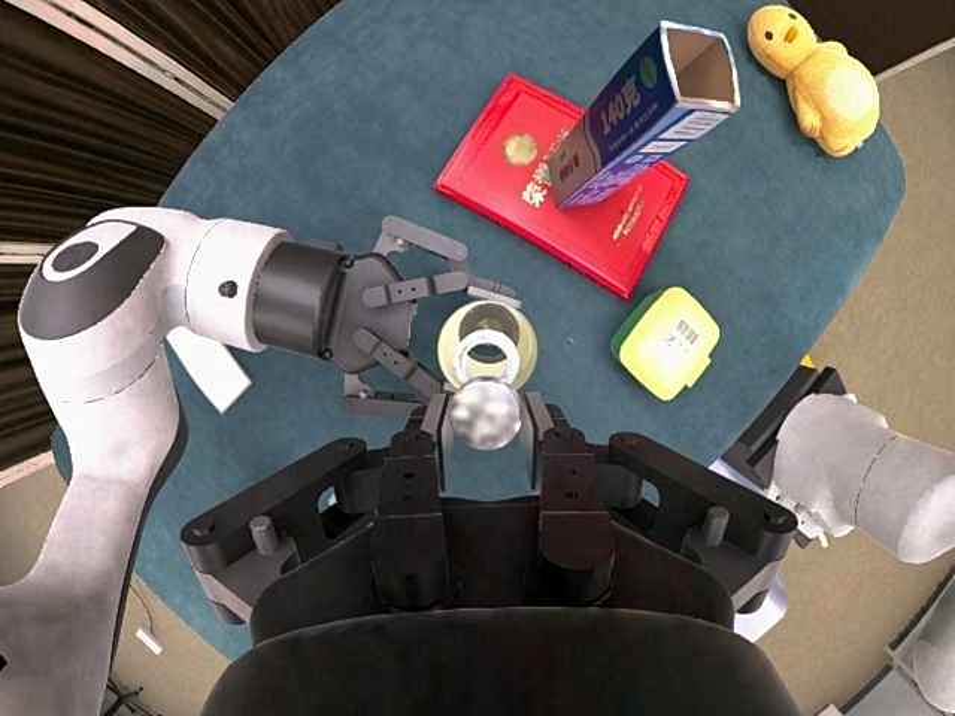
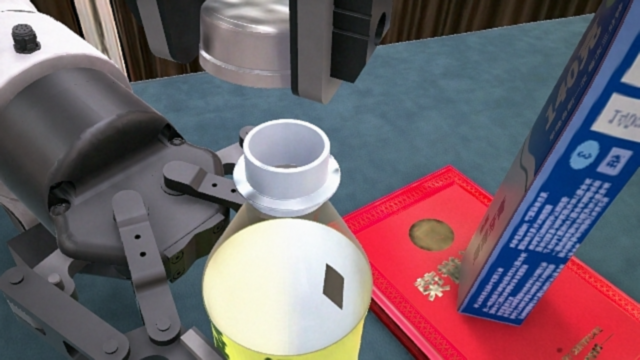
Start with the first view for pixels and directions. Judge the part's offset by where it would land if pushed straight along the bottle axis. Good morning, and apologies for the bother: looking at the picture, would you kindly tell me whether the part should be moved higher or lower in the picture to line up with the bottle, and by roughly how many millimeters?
Higher, by 12.7 mm
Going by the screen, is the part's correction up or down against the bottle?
The correction is up on the screen.
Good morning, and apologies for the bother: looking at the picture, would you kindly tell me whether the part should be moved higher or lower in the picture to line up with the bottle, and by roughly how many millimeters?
Higher, by 12.7 mm
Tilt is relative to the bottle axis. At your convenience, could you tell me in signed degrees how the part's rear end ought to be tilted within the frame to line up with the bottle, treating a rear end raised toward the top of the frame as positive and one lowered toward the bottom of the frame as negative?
-9.2°
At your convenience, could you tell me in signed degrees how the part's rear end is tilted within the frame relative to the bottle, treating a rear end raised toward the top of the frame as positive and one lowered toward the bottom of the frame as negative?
+9.2°
